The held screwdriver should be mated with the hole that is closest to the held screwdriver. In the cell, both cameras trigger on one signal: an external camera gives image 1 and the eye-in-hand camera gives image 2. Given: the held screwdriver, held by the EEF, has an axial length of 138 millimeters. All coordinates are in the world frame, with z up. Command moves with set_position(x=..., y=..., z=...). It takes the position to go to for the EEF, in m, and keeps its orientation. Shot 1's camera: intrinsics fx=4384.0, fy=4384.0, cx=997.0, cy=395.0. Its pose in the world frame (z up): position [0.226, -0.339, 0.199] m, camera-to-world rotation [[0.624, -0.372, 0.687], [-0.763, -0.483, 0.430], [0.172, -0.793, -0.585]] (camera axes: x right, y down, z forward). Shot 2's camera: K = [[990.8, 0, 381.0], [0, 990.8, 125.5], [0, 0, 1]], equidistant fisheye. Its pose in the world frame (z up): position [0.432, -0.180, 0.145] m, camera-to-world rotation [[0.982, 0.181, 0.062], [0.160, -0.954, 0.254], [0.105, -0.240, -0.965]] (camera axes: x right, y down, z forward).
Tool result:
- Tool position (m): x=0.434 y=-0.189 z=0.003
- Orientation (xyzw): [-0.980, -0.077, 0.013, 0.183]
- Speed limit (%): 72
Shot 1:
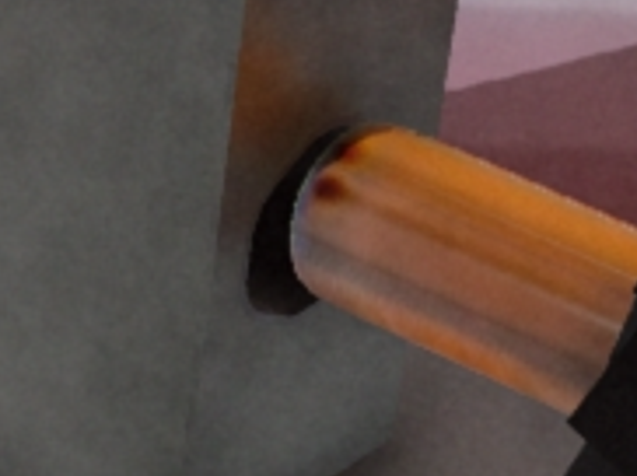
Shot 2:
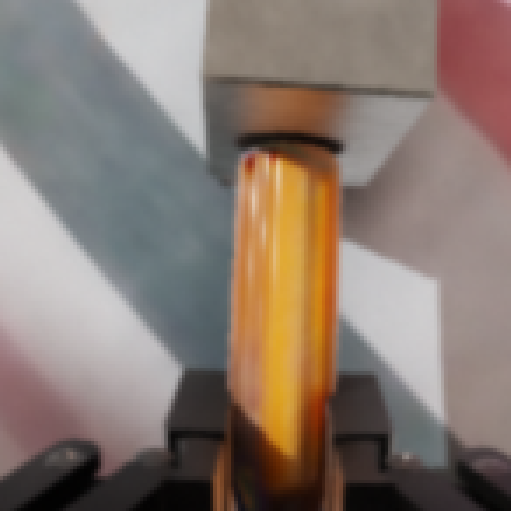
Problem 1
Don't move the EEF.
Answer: set_position(x=0.434, y=-0.189, z=0.003)
